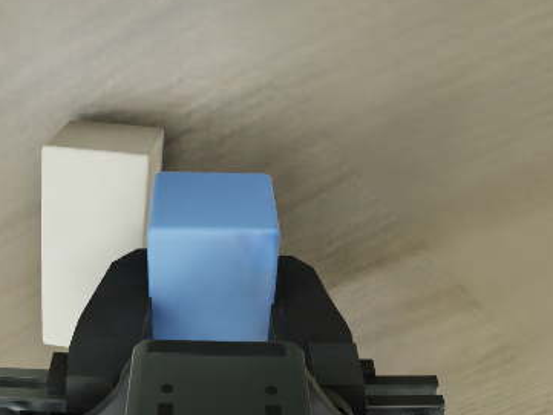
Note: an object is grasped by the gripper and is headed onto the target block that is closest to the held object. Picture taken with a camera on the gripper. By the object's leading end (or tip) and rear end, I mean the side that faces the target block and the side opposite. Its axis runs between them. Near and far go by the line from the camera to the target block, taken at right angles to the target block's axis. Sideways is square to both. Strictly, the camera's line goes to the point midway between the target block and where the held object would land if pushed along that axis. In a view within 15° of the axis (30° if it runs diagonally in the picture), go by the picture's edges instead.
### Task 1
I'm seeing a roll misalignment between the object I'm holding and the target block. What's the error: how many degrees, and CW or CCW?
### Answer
4° CCW
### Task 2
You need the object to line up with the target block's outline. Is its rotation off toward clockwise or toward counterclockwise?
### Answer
It's off toward counterclockwise.
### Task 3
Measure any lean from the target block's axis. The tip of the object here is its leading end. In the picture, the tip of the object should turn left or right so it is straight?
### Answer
right
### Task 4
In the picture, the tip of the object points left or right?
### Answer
left
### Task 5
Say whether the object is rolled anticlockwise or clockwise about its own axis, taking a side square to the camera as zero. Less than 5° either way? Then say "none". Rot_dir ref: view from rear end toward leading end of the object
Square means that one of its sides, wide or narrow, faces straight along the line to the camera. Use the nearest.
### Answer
none
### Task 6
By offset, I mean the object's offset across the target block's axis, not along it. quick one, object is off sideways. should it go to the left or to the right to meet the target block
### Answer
to the left
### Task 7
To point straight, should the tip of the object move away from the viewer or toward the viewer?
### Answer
away
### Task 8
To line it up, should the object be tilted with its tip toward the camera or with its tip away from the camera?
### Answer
Tilt it 7° with its tip away from the camera.
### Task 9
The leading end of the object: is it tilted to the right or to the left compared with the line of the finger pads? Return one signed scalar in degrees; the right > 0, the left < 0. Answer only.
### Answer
0
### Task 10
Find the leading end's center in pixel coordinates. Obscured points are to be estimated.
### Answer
[210, 273]
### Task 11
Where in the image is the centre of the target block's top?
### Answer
[90, 256]
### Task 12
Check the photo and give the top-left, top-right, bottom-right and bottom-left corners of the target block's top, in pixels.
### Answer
[40, 145], [150, 155], [138, 357], [40, 344]
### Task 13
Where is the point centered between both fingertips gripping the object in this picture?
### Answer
[210, 289]
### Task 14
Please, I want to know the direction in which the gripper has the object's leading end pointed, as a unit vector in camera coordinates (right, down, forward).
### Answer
[-0.01, -0.55, 0.83]
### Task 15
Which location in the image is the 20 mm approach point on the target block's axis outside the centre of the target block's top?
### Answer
[73, 288]
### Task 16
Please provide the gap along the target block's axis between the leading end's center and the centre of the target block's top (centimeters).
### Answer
0.66
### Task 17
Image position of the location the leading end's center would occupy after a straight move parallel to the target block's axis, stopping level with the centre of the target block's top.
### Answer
[212, 262]
